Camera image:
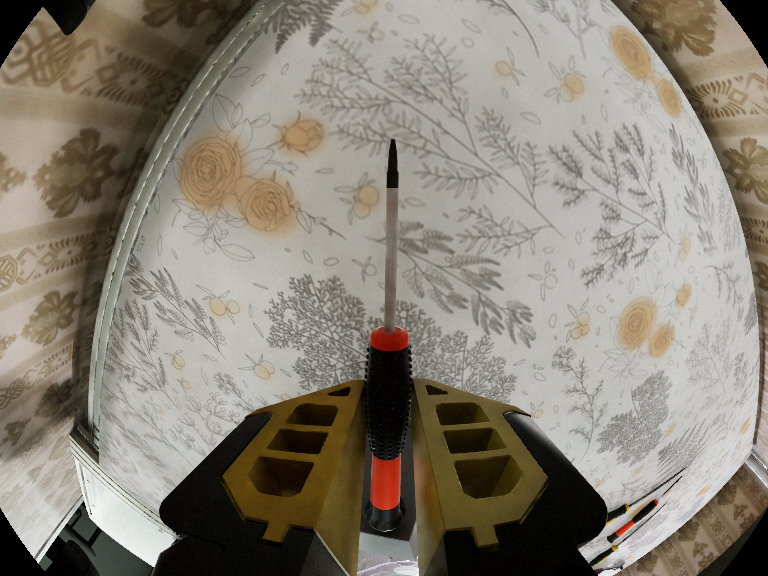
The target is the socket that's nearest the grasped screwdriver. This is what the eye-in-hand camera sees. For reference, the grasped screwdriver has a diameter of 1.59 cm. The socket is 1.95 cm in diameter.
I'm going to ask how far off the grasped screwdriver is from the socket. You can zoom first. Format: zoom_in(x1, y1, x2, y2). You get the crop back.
zoom_in(320, 430, 460, 570)
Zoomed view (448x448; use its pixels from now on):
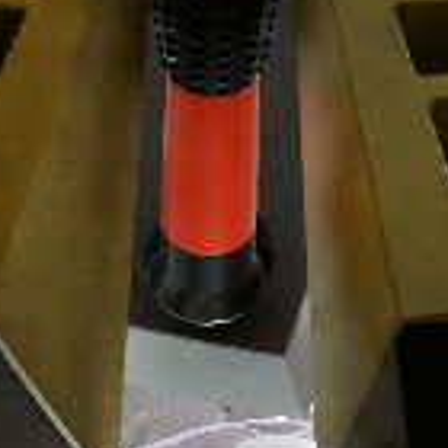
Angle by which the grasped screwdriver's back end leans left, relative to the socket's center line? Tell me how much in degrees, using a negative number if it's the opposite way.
-11
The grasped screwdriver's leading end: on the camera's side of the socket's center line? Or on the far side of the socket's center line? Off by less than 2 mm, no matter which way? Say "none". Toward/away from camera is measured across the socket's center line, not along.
camera's side
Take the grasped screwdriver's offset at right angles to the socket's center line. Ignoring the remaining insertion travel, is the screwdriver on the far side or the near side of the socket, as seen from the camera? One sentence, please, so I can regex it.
It is on the near side.
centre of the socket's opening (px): [208, 254]
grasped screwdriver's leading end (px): [206, 282]
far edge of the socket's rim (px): [190, 207]
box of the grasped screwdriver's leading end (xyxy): [149, 238, 263, 327]
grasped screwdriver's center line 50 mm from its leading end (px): [213, 54]
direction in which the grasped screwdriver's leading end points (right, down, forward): [-0.01, 0.96, 0.28]
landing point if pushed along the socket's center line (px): [209, 289]
